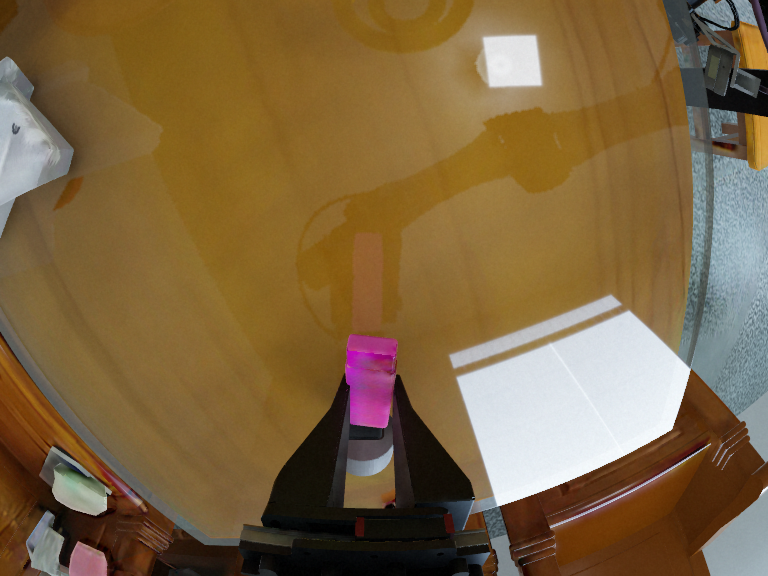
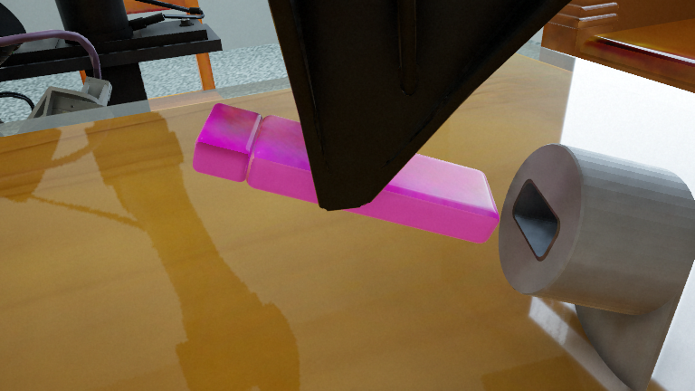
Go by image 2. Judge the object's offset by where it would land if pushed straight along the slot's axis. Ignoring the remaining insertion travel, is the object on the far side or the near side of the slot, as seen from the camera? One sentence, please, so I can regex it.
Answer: It is on the far side.
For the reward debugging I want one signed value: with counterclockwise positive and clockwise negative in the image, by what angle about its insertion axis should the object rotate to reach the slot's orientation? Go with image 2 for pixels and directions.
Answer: 8°
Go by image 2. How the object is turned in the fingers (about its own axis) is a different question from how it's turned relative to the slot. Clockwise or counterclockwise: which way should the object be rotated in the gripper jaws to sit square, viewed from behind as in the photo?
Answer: Counterclockwise
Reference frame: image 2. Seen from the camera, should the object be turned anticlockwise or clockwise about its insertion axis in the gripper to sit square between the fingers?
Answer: Anticlockwise
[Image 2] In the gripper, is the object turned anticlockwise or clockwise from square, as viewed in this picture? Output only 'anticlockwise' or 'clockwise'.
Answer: clockwise
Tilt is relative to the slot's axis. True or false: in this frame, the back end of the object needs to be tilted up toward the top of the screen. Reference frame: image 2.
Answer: False
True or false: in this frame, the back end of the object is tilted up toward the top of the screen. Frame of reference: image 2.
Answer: True
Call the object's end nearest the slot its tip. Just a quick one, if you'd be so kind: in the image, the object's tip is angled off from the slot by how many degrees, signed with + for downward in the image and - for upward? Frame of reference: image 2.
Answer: +2°
